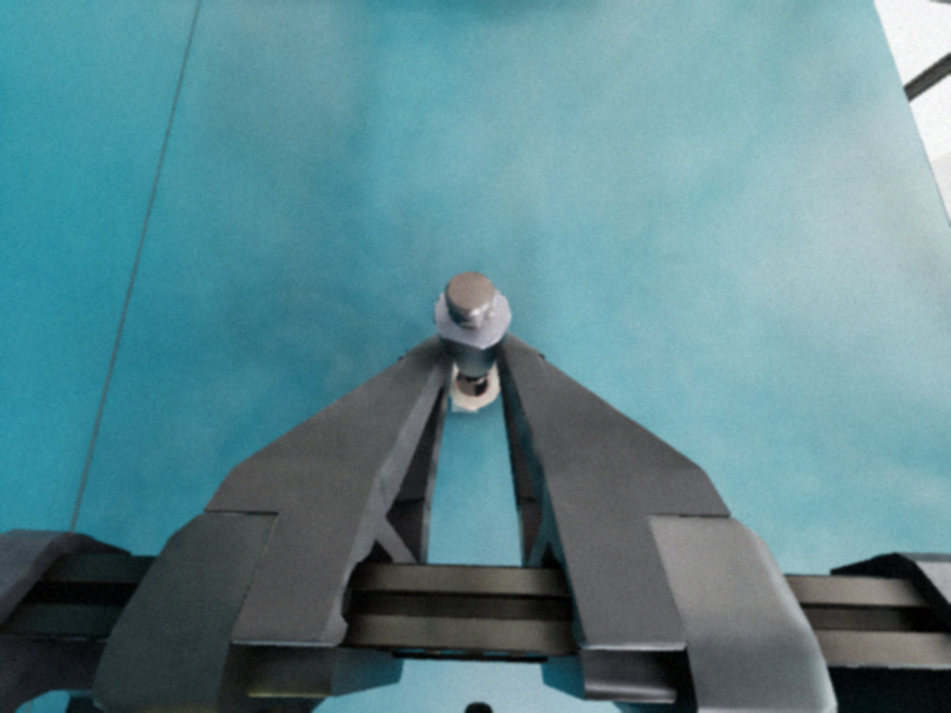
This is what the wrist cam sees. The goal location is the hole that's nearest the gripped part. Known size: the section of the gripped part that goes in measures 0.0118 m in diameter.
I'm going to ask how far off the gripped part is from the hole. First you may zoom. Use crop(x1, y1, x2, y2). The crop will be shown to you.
crop(420, 320, 570, 470)
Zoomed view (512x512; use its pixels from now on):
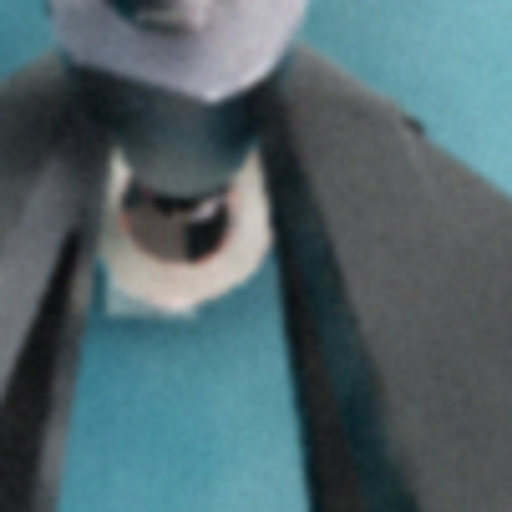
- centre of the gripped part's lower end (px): (188, 178)
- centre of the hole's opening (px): (180, 206)
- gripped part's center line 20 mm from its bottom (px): (185, 128)
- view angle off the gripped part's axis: 16°
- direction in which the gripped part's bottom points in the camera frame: [0.02, 0.31, 0.95]
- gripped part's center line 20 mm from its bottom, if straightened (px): (208, 148)
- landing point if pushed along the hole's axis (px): (182, 187)
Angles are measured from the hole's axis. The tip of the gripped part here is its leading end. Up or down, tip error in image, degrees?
Down 6°
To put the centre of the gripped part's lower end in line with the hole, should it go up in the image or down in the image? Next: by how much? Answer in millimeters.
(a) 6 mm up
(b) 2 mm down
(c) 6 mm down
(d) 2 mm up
b
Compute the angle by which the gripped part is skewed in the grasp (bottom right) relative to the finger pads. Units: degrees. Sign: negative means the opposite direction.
-1
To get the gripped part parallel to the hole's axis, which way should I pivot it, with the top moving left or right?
right
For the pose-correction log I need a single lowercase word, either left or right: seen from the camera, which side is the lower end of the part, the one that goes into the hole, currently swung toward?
right
